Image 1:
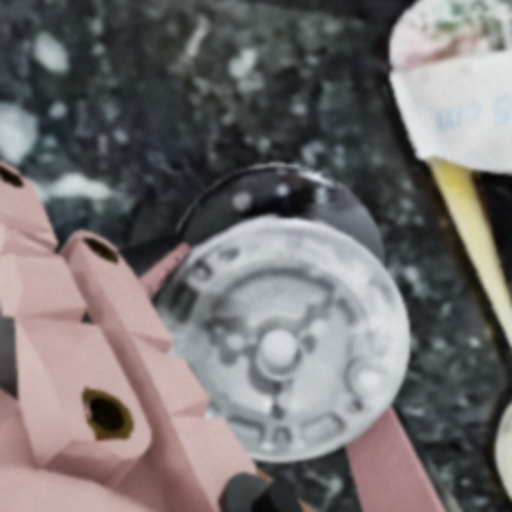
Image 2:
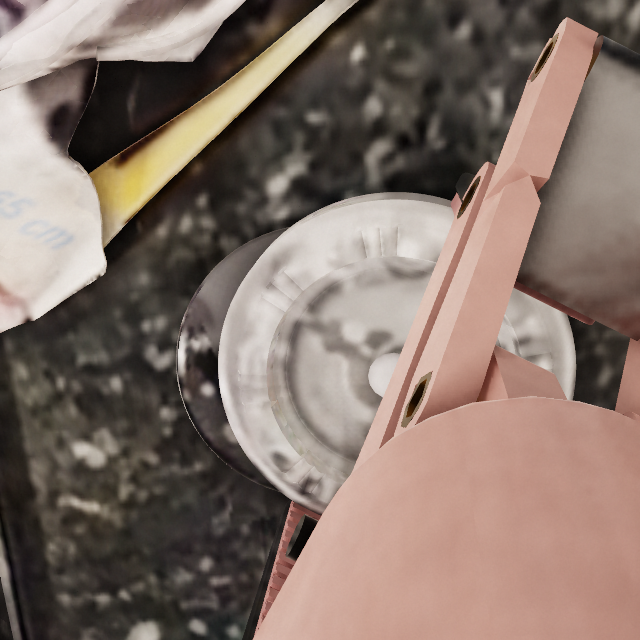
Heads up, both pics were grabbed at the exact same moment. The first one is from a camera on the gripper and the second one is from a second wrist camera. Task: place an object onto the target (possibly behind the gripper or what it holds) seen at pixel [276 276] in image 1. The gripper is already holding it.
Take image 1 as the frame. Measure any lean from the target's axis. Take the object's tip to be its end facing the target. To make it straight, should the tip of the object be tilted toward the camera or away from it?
The tip should be tilted 4.0° toward the camera.
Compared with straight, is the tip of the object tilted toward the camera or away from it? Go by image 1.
The tip is tilted 4.0° away from the camera.
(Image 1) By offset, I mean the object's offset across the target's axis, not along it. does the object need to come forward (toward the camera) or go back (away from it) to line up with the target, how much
forward, 18.1 mm
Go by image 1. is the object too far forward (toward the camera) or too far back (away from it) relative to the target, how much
too far back, 18.1 mm
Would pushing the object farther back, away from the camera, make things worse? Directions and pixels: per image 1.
Yes
